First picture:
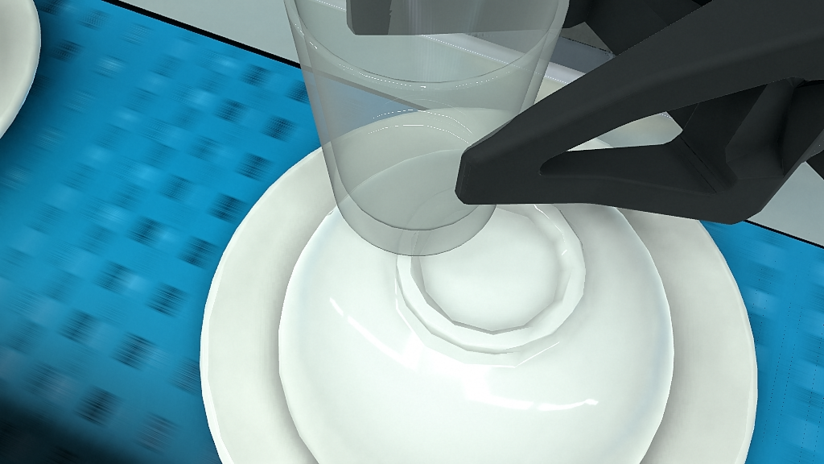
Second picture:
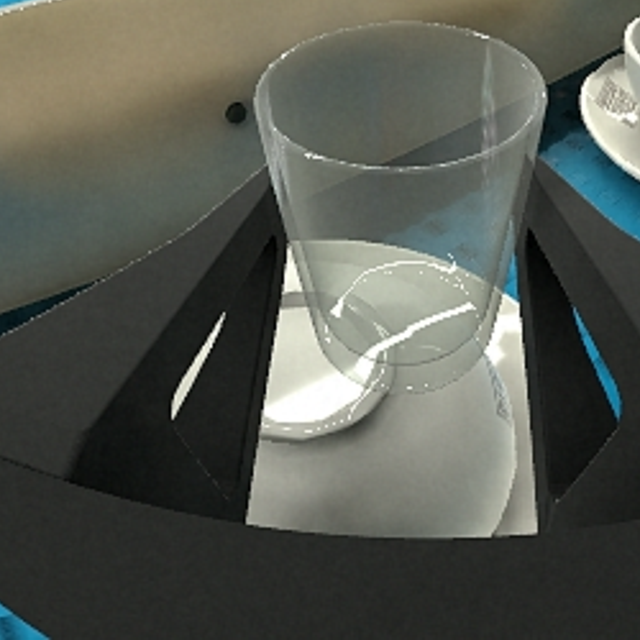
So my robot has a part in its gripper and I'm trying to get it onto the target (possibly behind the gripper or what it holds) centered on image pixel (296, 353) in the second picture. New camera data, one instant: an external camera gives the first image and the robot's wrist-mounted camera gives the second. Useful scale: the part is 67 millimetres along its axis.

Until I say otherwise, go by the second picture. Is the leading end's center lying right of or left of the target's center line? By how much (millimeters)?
Right, 25.3 mm

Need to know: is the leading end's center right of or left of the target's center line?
Right

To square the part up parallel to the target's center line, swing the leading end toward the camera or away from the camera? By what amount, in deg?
0°

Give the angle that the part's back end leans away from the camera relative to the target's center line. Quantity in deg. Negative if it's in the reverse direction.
0

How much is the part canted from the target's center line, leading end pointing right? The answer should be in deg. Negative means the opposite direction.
1

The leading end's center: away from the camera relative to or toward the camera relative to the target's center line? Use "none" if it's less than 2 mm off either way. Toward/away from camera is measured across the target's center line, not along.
Away

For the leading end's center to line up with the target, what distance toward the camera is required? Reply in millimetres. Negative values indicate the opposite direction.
3.4
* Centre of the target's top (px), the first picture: (491, 258)
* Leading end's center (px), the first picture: (416, 188)
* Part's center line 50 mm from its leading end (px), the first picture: (422, 45)
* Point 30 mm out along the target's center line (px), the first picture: (508, 189)
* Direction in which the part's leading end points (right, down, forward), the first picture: [-0.02, 0.48, 0.87]
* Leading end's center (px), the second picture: (404, 326)
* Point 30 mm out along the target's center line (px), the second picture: (279, 270)
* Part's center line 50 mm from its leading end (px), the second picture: (402, 160)
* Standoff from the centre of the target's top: 2.7 mm
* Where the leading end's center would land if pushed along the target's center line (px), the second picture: (403, 332)
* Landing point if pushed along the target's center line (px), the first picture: (416, 194)

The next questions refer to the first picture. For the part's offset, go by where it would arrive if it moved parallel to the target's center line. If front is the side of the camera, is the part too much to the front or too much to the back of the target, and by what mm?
Too much to the back, 15.3 mm.

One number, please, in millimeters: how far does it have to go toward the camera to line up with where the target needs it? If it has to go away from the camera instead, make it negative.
+15.3 mm

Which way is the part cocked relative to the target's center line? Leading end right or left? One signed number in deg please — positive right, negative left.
0
